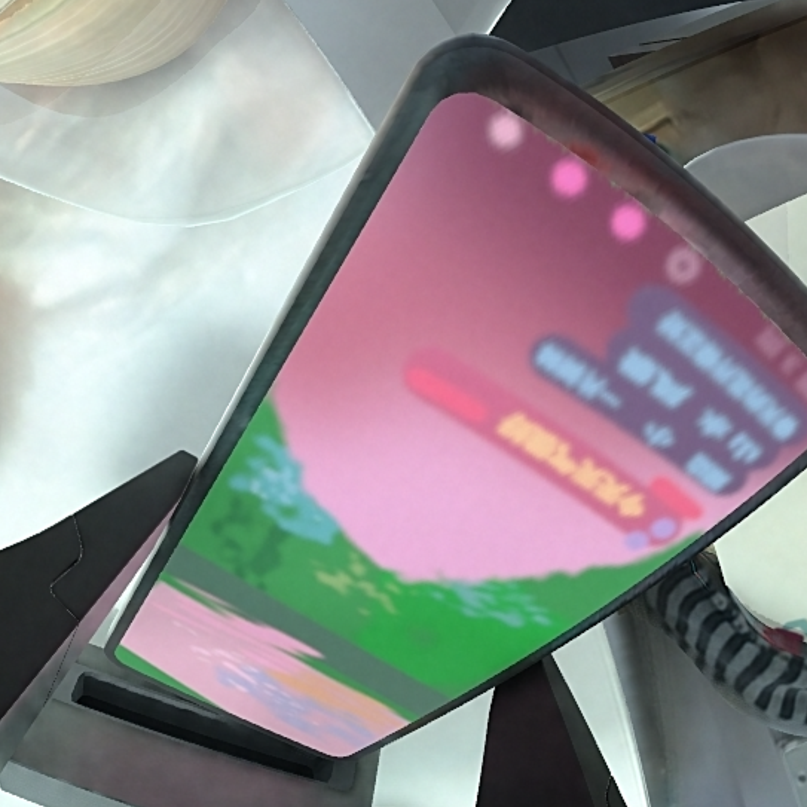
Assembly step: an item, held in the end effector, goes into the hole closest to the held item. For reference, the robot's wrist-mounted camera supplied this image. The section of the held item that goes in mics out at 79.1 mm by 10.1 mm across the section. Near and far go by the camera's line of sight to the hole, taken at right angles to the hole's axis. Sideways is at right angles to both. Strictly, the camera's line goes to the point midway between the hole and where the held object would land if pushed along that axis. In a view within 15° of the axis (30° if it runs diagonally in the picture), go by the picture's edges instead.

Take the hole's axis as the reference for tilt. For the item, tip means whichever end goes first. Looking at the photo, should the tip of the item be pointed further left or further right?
It should be pointed further right.
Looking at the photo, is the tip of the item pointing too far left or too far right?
It's pointing too far left.
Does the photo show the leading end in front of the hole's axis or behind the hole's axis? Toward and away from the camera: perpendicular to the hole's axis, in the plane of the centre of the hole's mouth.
behind
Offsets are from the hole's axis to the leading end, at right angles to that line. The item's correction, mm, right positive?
-2.1 mm
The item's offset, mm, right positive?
2.1 mm
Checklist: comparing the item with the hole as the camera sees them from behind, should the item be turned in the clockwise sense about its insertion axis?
No
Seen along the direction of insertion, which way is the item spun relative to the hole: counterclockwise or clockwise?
It's spun clockwise.
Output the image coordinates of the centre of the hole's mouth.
(205, 728)
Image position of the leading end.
(229, 703)
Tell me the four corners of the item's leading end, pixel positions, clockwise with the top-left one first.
(121, 635), (339, 734), (332, 763), (108, 664)
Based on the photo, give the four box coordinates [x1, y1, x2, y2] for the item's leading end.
[108, 635, 339, 763]
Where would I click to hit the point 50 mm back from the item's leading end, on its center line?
(311, 631)
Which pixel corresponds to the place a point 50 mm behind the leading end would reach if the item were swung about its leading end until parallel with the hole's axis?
(280, 617)
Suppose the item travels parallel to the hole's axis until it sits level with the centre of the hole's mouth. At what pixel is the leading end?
(221, 716)
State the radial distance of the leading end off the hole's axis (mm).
6.4 mm
